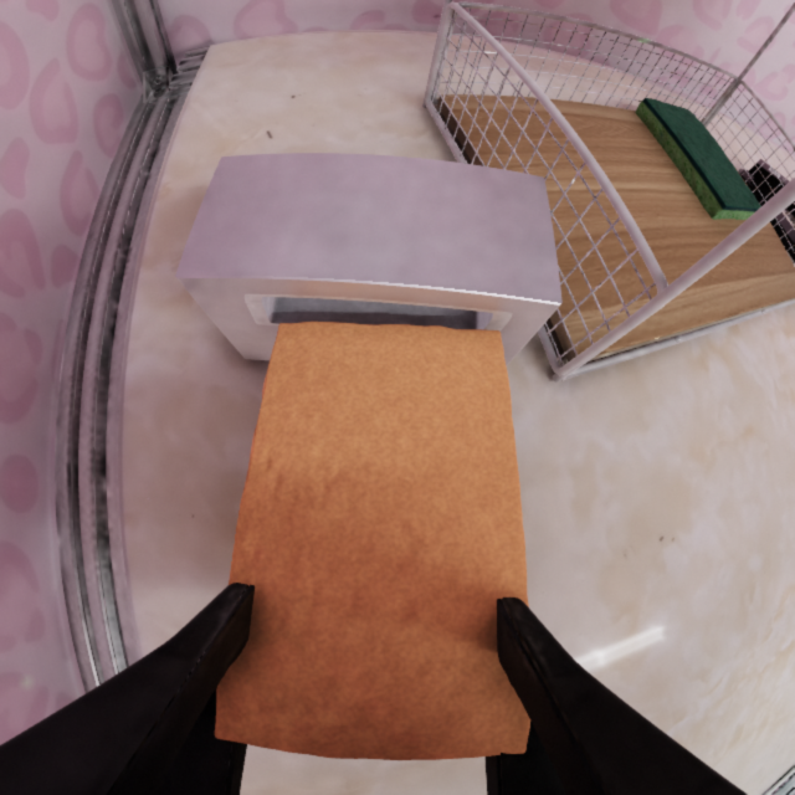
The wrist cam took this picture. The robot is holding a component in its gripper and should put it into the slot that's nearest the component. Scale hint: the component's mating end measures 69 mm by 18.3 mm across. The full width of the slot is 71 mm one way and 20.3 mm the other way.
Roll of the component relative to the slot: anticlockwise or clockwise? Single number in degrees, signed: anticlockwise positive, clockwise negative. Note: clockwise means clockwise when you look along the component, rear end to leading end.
1
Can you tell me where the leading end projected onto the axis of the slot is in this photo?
(371, 336)
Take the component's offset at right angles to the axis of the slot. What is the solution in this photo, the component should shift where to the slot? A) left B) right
A
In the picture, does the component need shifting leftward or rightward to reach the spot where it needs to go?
It needs shifting leftward.
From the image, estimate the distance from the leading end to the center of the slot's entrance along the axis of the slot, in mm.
7 mm
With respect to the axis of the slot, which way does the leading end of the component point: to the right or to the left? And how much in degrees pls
Left, 1°
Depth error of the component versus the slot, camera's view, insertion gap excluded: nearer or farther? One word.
farther
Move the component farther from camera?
No
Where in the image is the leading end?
(385, 341)
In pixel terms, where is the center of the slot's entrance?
(373, 316)
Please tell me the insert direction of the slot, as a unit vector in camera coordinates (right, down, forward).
[0.07, -0.96, 0.25]
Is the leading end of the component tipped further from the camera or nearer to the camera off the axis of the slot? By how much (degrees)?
Further, 16°
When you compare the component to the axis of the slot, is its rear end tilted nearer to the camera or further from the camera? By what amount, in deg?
Nearer, 16°
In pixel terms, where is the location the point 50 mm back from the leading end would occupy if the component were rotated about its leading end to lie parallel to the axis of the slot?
(372, 506)
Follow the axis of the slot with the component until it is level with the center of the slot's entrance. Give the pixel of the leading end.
(387, 321)
